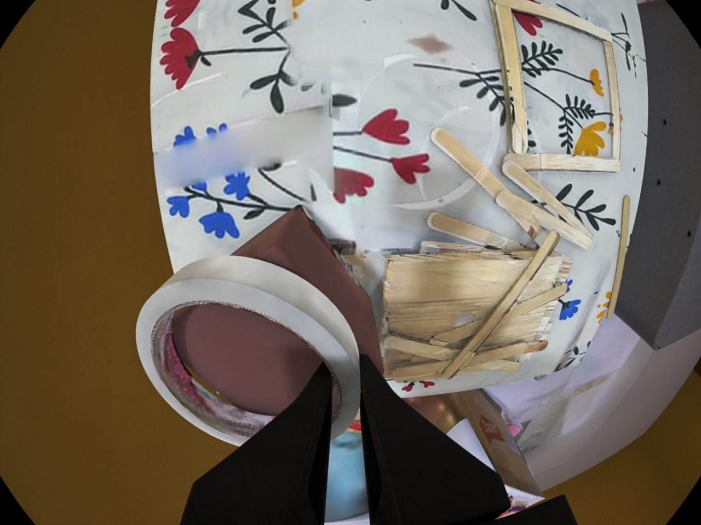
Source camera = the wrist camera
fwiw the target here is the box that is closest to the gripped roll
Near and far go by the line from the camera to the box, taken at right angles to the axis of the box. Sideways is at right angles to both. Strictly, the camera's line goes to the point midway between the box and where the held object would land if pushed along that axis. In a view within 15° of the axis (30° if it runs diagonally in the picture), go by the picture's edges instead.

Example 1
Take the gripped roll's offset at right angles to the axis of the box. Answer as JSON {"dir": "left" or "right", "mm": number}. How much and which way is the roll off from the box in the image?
{"dir": "left", "mm": 5.2}
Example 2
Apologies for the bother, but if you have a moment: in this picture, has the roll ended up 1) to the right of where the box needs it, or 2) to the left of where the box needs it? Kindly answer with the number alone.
2
